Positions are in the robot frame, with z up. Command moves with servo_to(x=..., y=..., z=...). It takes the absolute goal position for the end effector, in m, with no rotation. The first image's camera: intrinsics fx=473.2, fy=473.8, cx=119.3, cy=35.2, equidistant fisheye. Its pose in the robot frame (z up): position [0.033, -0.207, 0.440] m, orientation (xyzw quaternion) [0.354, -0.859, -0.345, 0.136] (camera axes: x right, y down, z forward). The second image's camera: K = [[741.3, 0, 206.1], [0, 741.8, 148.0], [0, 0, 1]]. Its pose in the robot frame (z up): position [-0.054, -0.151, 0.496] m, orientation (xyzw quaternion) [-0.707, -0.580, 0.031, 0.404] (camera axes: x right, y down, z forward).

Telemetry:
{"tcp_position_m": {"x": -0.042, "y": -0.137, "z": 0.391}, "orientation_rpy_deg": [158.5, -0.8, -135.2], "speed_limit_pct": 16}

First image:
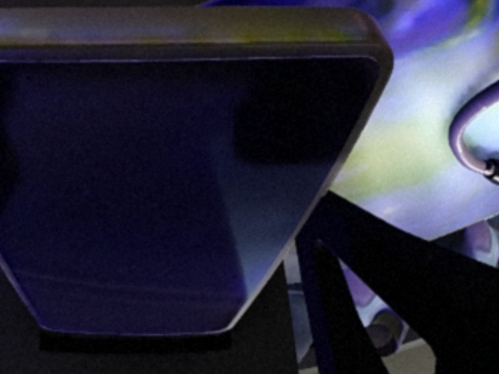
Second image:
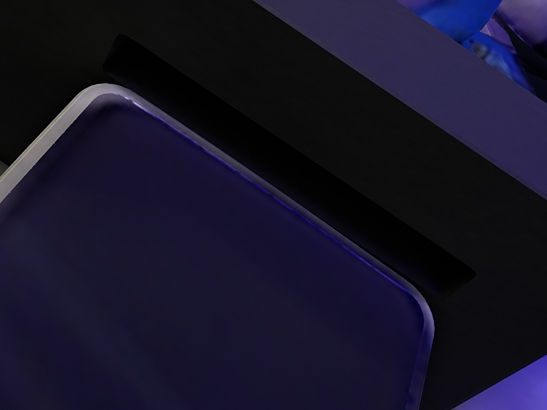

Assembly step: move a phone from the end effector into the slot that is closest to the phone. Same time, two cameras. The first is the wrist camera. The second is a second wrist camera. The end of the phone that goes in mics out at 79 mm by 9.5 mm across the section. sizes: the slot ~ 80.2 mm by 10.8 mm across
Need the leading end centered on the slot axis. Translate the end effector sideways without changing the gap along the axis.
servo_to(x=-0.042, y=-0.137, z=0.398)
